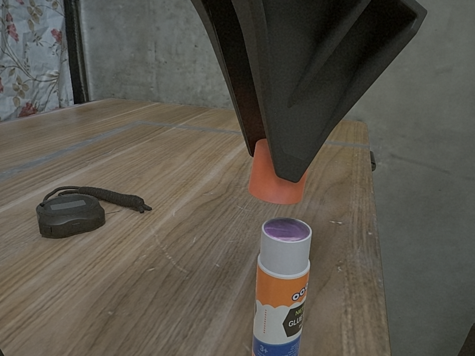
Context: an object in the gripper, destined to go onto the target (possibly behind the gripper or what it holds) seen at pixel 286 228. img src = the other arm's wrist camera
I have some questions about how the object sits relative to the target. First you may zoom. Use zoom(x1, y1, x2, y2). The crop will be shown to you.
zoom(200, 140, 340, 280)
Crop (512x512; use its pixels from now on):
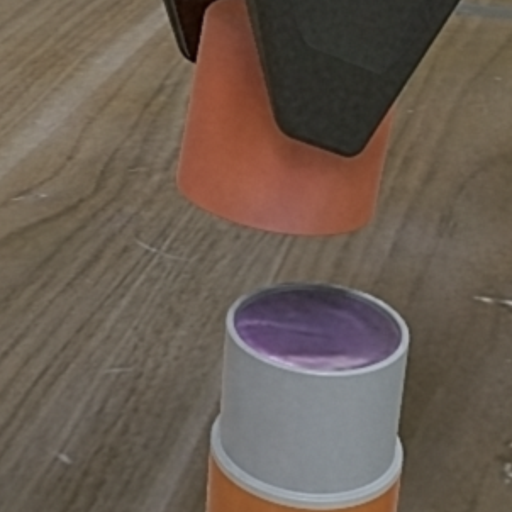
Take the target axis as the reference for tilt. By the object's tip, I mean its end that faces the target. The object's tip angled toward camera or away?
toward
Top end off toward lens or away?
away
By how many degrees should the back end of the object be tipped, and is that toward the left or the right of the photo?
6°, toward the left.
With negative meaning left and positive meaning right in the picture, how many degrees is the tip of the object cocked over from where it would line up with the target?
-6°
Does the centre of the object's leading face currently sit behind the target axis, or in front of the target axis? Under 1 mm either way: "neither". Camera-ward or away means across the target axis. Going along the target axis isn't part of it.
behind
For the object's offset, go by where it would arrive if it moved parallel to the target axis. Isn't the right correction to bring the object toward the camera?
Yes
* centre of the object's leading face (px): (274, 194)
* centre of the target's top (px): (317, 324)
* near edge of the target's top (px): (314, 373)
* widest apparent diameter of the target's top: 186 px
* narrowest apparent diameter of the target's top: 92 px
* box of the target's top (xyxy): [225, 280, 410, 374]
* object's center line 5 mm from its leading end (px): (280, 160)
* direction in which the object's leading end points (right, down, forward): [-0.13, 0.93, 0.34]
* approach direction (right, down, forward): [-0.03, 0.93, 0.38]
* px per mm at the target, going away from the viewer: 3.7
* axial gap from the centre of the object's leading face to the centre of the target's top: 16 mm
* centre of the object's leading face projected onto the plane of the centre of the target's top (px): (266, 294)
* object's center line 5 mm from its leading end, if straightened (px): (277, 160)
